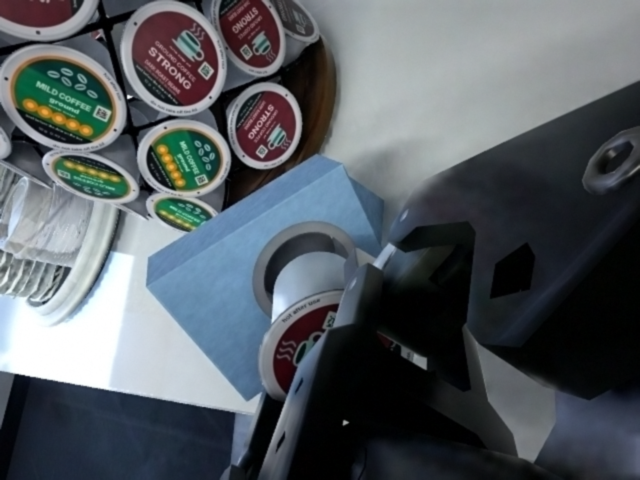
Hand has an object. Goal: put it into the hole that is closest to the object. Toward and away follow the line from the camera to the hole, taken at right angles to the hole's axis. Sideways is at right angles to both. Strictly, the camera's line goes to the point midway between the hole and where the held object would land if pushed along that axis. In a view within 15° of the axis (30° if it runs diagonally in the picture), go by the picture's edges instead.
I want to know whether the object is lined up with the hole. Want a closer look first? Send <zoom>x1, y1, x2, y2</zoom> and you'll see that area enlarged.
<zoom>220, 190, 380, 350</zoom>
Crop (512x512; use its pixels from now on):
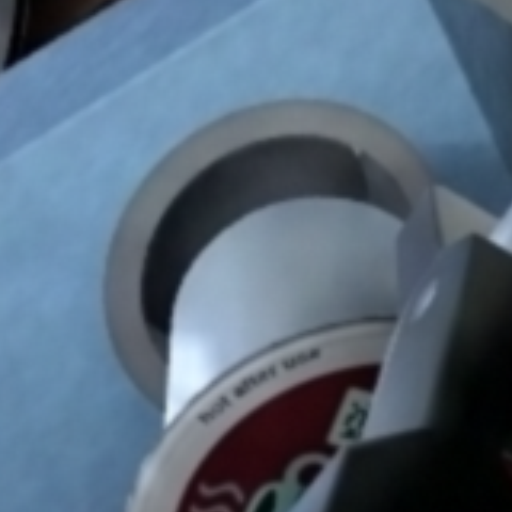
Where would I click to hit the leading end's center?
(311, 318)
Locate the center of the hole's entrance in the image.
(285, 276)
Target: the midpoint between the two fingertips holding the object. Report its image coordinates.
(369, 457)
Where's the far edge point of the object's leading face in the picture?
(383, 410)
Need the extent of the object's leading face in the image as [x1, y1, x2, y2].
[172, 192, 445, 434]
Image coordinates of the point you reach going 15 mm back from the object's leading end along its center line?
(329, 381)
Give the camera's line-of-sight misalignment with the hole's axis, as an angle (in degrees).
31°
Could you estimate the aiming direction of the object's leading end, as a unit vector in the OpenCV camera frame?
[-0.15, -0.38, 0.91]
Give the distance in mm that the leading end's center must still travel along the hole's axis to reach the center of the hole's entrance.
7.1 mm
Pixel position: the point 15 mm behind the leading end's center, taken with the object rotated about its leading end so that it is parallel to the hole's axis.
(355, 373)
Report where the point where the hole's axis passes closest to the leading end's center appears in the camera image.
(304, 298)
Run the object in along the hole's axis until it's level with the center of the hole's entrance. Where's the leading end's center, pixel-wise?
(292, 296)
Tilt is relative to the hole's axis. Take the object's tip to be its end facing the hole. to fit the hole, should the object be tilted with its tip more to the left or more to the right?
left
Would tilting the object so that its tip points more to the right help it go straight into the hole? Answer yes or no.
no
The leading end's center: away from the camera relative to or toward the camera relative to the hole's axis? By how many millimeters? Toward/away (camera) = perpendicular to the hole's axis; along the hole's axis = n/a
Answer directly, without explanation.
away, 3.1 mm
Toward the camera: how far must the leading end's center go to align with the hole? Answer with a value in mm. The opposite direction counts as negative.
3.1
